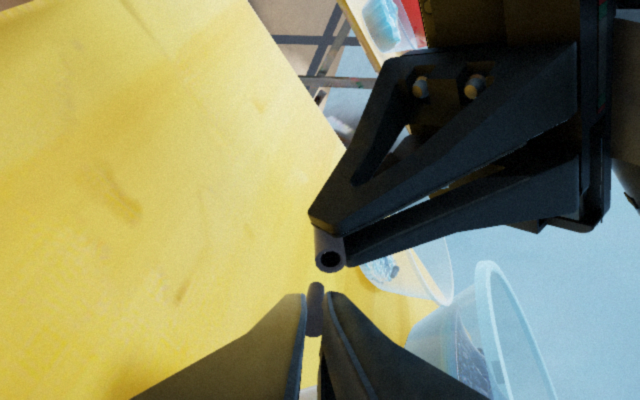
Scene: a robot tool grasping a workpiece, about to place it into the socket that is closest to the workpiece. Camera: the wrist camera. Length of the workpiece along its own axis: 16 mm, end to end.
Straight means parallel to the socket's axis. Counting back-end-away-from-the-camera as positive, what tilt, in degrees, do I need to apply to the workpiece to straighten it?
8.6 degrees

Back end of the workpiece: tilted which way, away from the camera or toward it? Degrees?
Toward the camera, 8.6°

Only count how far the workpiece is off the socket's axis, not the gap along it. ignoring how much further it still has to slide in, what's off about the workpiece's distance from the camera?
it's too far

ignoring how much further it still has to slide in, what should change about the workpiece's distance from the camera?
make it closer

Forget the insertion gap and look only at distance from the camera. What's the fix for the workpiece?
Move it toward the camera.

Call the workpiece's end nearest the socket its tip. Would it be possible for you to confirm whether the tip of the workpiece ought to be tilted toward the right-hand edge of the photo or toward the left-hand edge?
It ought to be tilted toward the left-hand edge.

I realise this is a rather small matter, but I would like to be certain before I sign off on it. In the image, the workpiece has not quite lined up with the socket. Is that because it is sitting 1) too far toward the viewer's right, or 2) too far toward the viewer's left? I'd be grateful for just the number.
2

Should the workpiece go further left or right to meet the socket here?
right

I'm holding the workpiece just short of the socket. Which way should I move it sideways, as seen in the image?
Right.
